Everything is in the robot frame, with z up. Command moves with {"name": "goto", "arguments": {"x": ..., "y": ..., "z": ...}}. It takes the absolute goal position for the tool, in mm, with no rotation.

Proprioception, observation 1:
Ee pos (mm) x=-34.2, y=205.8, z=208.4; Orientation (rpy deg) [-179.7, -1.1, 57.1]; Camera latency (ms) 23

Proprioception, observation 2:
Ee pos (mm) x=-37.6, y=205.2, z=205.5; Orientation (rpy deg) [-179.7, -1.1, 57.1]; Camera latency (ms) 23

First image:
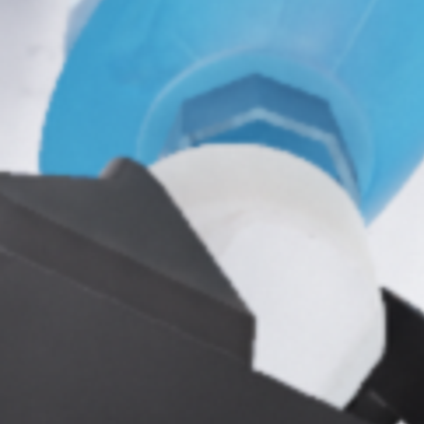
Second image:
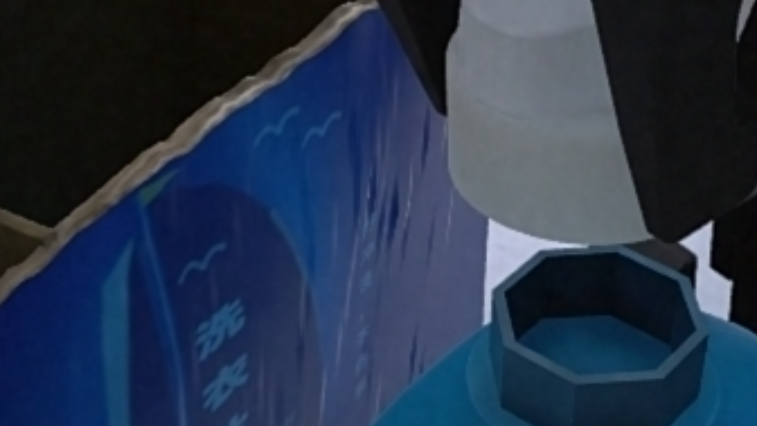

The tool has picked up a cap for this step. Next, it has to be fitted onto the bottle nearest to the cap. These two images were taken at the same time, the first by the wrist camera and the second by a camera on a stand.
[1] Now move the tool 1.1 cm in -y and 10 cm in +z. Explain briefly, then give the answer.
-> Now at x=-37.6, y=205.2, z=205.5
Move by x=0.0, y=-11.0, z=100.0
x: -37.6 + 0.0 = -37.6
y: 205.2 - 11.0 = 194.2
z: 205.5 + 100.0 = 305.5
Final answer: {"name": "goto", "arguments": {"x": -37.6, "y": 194.2, "z": 305.5}}
